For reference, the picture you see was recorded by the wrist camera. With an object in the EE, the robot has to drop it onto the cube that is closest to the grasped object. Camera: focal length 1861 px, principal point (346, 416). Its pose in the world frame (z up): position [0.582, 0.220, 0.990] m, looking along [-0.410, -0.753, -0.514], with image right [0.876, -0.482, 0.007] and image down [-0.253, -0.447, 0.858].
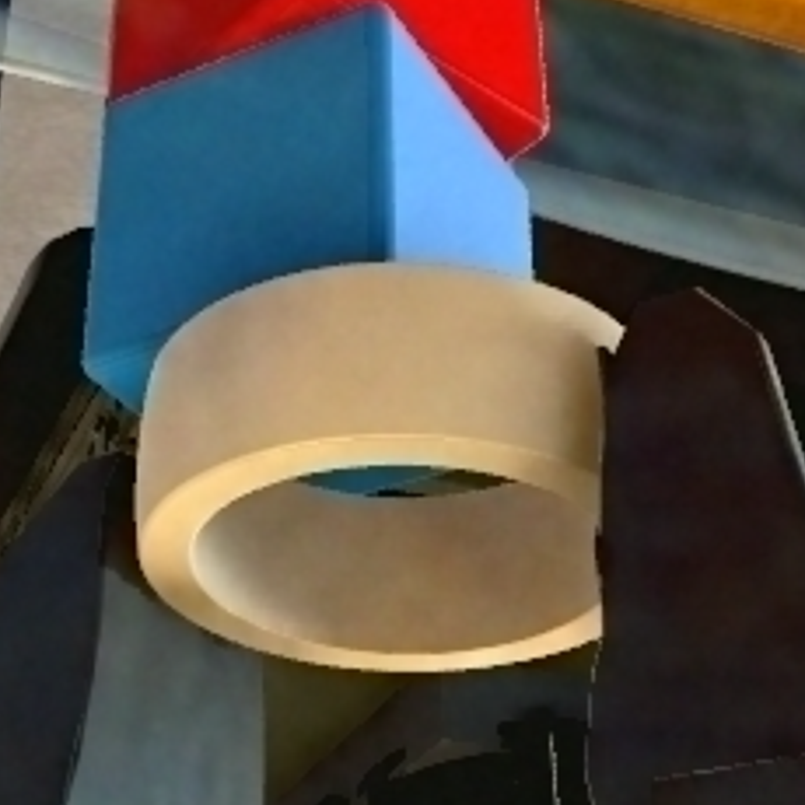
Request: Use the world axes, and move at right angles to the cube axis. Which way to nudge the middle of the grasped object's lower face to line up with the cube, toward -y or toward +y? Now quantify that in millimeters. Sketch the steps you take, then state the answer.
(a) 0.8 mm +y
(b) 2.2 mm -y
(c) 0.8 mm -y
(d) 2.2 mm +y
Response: Move to the right ≈ -6.9 mm, along [0.88, -0.47, 0.00]
Move further from the camera ≈ 6.2 mm, along [-0.47, -0.88, 0.00]
y: -6.9 × -0.47 + 6.2 × -0.88 = -2.2 mm
Answer: b

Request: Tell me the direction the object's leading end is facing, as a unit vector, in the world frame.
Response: [0.02, 0.00, -1.00]

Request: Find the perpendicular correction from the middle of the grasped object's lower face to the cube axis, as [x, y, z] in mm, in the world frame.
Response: [-9.0, -2.2, 0.0]

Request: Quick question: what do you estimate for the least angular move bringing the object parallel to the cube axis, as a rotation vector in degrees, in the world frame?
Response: [0, 1, 0]

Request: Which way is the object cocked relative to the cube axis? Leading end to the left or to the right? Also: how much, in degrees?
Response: Right, 1 degree

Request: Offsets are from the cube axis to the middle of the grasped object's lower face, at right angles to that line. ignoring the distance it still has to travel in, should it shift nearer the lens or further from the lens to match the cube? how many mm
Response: further from the lens, 6.2 mm

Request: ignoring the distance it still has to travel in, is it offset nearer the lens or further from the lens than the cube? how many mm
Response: nearer the lens, 6.2 mm

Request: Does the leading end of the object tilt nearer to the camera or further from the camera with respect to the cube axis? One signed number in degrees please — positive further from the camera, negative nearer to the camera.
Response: 0

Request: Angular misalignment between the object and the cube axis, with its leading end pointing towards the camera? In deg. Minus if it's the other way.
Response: 0
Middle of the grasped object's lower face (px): (403, 402)
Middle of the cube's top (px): (320, 414)
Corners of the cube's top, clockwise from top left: (72, 375), (387, 274), (550, 451), (266, 527)
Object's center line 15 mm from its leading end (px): (405, 570)
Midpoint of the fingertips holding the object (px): (400, 440)
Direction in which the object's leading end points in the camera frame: [0.01, -0.86, 0.51]
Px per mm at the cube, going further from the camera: 6.1
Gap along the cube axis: 2.7 mm
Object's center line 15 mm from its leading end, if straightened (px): (408, 569)
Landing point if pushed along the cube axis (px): (403, 374)
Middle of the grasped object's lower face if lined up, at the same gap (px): (320, 442)
